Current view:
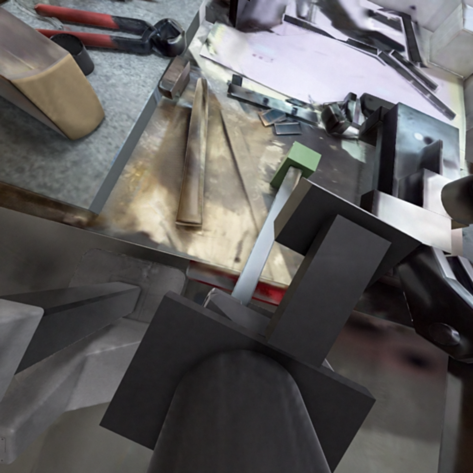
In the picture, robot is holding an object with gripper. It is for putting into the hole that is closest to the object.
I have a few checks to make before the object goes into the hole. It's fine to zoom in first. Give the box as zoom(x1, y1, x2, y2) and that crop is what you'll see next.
zoom(250, 130, 350, 230)
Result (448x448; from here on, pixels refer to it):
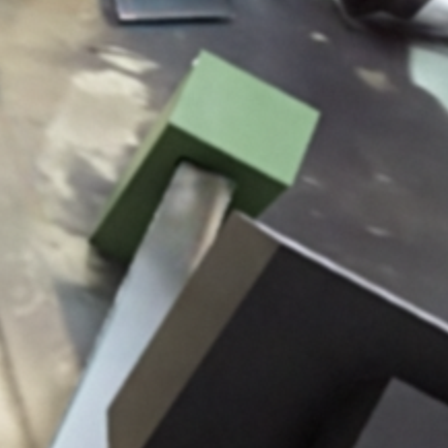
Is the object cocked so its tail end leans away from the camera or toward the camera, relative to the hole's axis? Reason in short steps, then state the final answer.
Leading end at [206, 175]
50 mm back along its center line: [153, 297]
If it were straight, that would be at [149, 307]
The difference has a component of 9.6 px toward the camera
At about 1.91 px/mm, that's 9.6 / 1.91 = 5.0 mm
Its tail end leans asin(5.0 / 50) = 6° that way, so its leading end points away from the camera
So: toward
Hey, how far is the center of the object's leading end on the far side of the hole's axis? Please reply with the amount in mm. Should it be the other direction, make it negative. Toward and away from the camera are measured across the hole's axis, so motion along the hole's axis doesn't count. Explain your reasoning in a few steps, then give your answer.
Leading end at [206, 175], hole at [205, 175]
Gap along the axis ≈ 1.5 mm
Pushed straight in, it lands at [208, 171]
Its miss has a component of 3.9 px toward the camera
Scale that way ≈ 2.34 px/mm
Offset = 3.9 / 2.34 = 1.7 mm
So: -1.7
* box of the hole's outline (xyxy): [173, 154, 239, 195]
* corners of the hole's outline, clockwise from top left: [181, 154], [239, 184], [229, 195], [173, 165]
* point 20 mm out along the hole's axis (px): [183, 225]
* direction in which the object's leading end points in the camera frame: [0.42, -0.84, 0.34]
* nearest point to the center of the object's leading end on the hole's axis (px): [204, 178]
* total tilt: 6°
